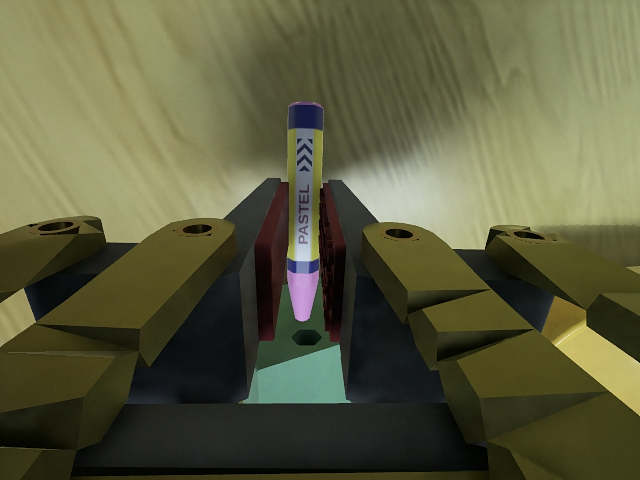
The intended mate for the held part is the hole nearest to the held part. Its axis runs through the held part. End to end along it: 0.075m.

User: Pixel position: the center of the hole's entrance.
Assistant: [306, 337]
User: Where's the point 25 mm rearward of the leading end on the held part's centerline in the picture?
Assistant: [303, 254]
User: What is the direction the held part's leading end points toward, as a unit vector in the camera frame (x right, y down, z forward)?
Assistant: [-0.03, 0.98, 0.21]
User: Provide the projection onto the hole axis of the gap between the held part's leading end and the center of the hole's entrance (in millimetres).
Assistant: 12.4 mm
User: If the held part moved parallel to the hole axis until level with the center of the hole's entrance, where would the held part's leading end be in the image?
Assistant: [302, 347]
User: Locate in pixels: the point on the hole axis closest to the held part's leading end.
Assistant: [306, 309]
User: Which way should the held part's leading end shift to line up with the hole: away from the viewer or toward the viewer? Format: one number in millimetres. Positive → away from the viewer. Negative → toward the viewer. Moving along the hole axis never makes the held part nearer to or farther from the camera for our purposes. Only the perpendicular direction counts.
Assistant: 7.0
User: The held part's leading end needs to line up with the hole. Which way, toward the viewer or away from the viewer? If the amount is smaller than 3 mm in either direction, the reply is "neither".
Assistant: Away
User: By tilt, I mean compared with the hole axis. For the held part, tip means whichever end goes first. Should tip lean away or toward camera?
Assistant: away
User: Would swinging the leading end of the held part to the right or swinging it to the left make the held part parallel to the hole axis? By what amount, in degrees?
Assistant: Right, 0.8°
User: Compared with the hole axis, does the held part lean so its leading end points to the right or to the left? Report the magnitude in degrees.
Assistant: Left, 0.8°
